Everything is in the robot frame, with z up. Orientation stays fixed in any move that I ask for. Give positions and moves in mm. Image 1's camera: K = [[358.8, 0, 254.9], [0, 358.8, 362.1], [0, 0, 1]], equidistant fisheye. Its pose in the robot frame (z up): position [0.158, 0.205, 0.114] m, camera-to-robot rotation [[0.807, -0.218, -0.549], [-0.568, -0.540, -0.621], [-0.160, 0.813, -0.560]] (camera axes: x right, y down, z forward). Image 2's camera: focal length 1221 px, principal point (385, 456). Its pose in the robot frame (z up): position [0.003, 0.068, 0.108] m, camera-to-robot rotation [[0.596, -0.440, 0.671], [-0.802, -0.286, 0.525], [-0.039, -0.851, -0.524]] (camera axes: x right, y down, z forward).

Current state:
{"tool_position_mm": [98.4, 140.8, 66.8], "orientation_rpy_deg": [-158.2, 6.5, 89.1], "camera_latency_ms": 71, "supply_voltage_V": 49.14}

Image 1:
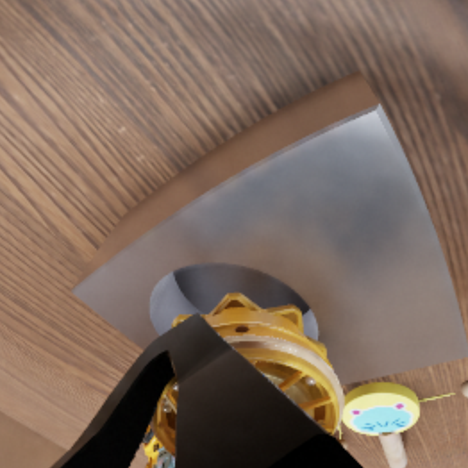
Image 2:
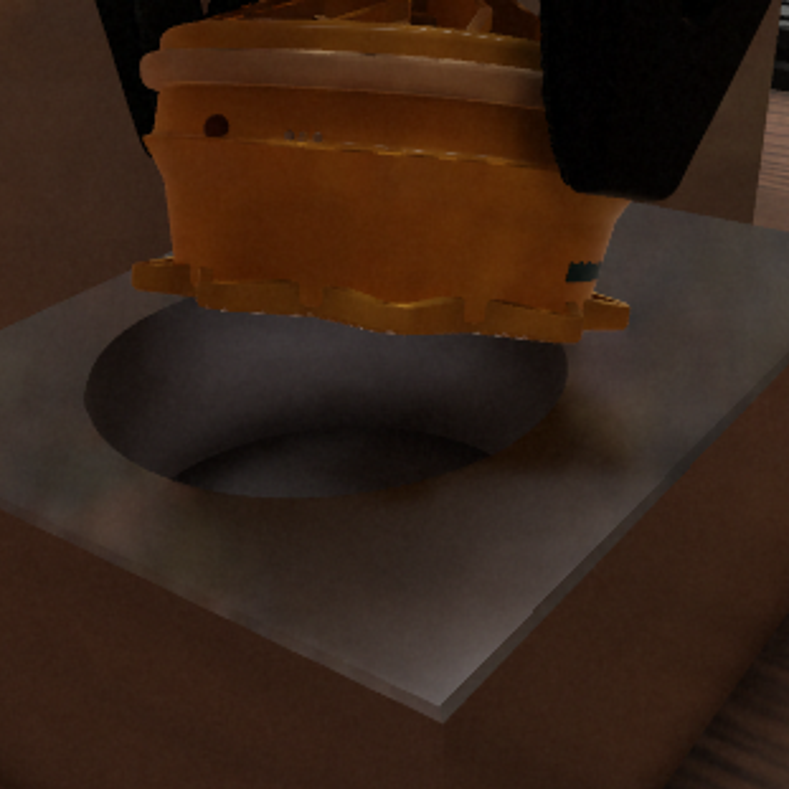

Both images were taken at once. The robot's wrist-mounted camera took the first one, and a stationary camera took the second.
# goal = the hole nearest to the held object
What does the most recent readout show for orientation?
[-158.2, 6.5, 89.1]
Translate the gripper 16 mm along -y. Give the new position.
[98.4, 124.8, 66.8]
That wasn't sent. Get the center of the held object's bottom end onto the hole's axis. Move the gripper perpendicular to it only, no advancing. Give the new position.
[97.4, 148.1, 66.8]
